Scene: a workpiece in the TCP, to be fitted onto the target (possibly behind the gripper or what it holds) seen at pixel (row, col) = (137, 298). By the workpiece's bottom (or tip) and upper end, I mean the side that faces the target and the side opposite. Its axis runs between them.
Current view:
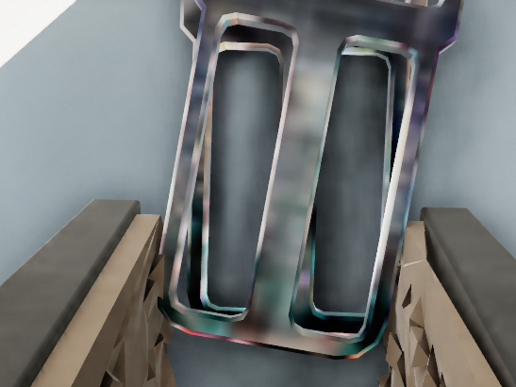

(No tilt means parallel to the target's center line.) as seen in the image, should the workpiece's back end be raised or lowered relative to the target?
it should be lowered.
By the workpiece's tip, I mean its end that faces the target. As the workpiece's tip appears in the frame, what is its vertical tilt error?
Tip tilted down
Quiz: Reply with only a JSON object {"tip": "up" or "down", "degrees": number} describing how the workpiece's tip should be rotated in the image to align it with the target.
{"tip": "up", "degrees": 5}
